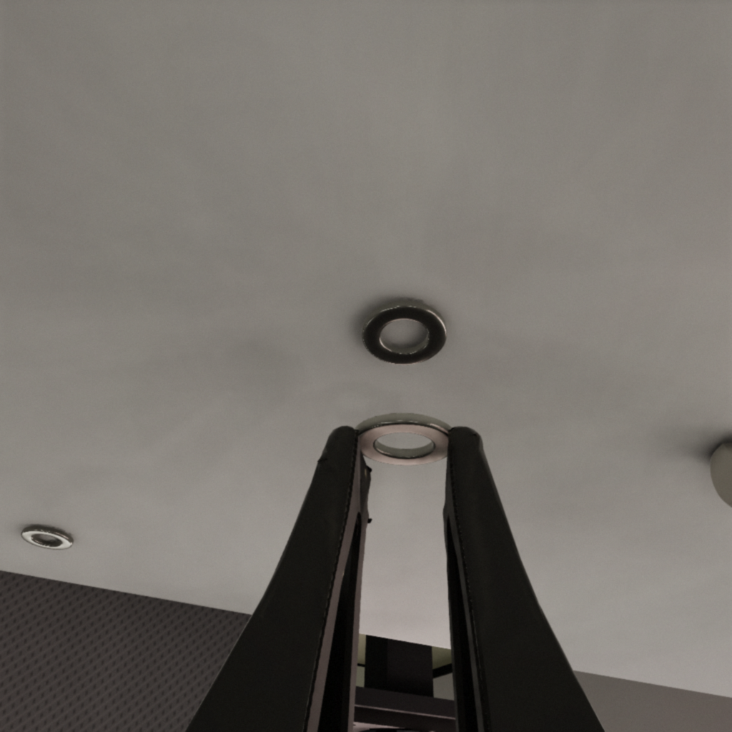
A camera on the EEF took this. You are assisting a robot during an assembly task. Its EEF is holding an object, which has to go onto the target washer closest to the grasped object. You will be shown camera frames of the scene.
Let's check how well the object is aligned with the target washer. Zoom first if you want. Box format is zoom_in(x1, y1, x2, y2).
zoom_in(240, 250, 520, 530)
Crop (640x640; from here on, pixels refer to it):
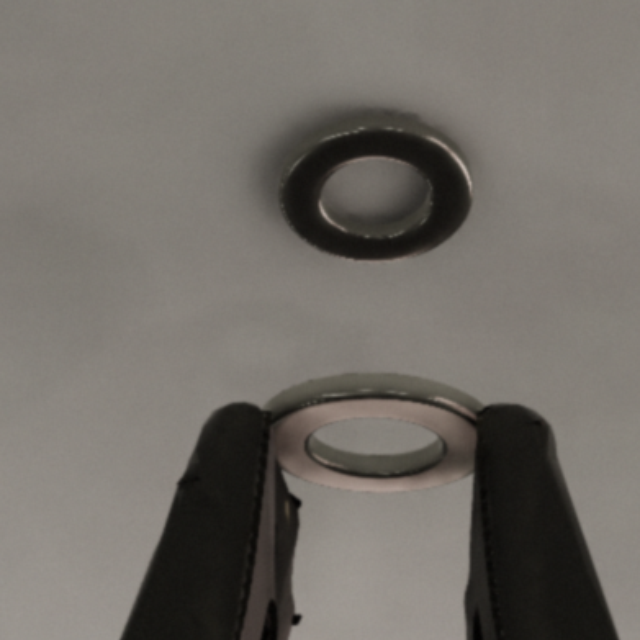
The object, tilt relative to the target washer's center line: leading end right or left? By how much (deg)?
2 deg right
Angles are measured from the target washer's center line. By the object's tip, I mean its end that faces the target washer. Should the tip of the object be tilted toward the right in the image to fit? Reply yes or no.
no
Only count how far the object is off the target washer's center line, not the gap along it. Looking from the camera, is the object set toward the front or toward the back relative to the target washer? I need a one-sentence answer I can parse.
It is set toward the front.
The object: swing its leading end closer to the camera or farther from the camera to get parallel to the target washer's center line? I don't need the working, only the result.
farther
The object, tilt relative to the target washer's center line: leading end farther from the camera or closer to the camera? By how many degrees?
8 deg closer
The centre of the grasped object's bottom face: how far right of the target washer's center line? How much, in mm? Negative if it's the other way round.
-0.3
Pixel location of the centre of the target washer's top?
(375, 200)
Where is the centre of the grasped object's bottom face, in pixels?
(375, 426)
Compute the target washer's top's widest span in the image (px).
197
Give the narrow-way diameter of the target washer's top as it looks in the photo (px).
137
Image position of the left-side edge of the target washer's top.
(277, 202)
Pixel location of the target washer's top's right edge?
(475, 199)
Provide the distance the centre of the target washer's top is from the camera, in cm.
12.3 cm
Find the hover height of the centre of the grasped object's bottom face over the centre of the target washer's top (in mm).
28.8
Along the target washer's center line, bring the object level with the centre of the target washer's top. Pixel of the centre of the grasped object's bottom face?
(372, 181)
